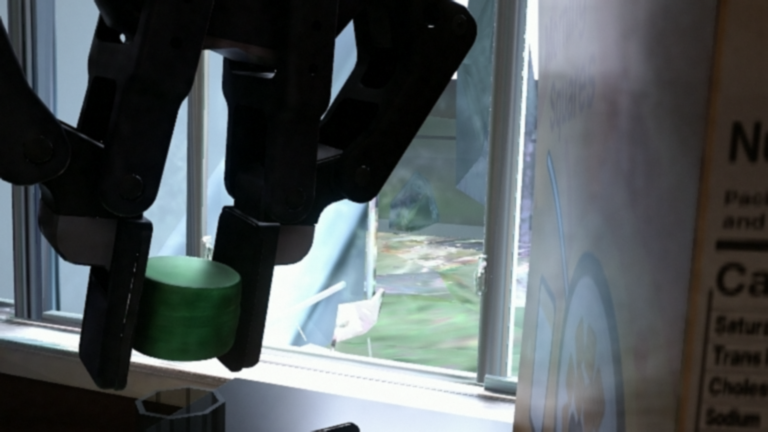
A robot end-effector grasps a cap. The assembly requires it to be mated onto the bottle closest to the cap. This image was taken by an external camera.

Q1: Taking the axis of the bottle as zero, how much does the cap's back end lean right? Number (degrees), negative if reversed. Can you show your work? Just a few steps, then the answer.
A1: Lower end at (178, 340)
10 mm back along its center line: (184, 300)
If it were straight, that would be at (179, 299)
The difference has a component of 5.1 px right
At about 4.43 px/mm, that's 5.1 / 4.43 = 1.2 mm
Its back end leans asin(1.2 / 10) = 7° that way, so its lower end points left
Final answer: 7
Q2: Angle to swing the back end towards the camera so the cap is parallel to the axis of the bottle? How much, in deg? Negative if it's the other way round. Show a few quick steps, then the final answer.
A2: If it were straight, the cap would be seen about 74° from end-on
It's seen about 66° from end-on
Its back end leans 74 - 66 = 8° towards the camera, so its lower end points away from the camera
Final answer: -8
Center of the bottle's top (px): (180, 401)
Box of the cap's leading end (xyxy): [121, 319, 233, 364]
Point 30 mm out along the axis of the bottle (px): (181, 278)
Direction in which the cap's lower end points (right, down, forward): [-0.18, 0.96, 0.20]
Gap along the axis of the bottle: 15.0 mm
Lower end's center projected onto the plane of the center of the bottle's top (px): (178, 401)
